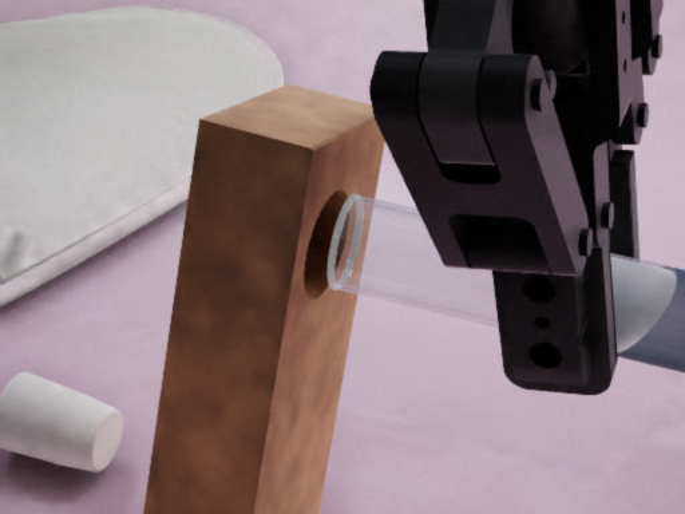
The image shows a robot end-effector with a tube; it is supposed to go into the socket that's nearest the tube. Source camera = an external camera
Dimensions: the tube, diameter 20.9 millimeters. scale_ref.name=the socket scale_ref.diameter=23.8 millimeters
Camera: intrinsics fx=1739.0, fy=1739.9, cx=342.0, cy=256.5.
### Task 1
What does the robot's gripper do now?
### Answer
Swing the tube's tail end 2° down in the image and 5° towards the camera, pivoting on its leading end. Move the tube 1.7 mm down in the image and 2.9 mm towards the camera. Then guide it straight in.
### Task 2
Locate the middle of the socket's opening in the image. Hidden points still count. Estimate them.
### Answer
(327, 244)
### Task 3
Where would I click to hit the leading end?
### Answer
(342, 240)
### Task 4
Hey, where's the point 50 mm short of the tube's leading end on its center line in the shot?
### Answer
(573, 295)
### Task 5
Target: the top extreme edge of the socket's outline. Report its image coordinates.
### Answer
(342, 190)
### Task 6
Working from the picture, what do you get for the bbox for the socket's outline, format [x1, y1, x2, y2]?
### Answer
[303, 189, 349, 299]
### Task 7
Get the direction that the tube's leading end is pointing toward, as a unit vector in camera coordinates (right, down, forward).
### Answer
[-0.95, -0.22, 0.22]
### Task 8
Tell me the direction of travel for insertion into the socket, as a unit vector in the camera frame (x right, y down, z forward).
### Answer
[-0.92, -0.26, 0.30]
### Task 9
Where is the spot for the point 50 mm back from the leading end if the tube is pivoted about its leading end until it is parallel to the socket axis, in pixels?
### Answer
(568, 304)
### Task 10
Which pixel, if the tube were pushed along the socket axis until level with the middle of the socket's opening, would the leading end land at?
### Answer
(333, 238)
